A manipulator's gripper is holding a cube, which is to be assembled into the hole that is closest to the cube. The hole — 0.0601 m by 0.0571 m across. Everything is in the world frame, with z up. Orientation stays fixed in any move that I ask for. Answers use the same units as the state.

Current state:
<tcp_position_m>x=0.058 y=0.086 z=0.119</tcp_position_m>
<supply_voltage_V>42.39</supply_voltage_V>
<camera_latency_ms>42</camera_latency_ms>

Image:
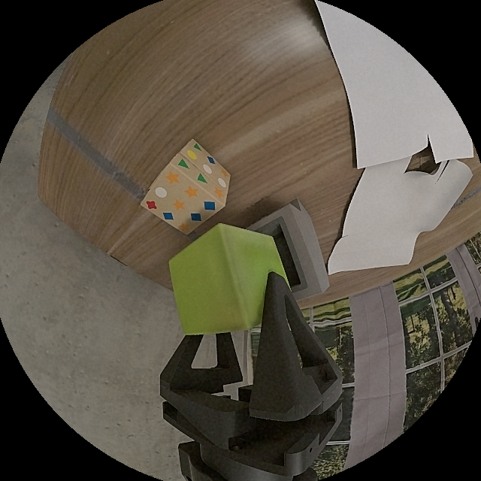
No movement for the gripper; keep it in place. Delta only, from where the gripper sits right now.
x=0.000 y=0.000 z=0.000
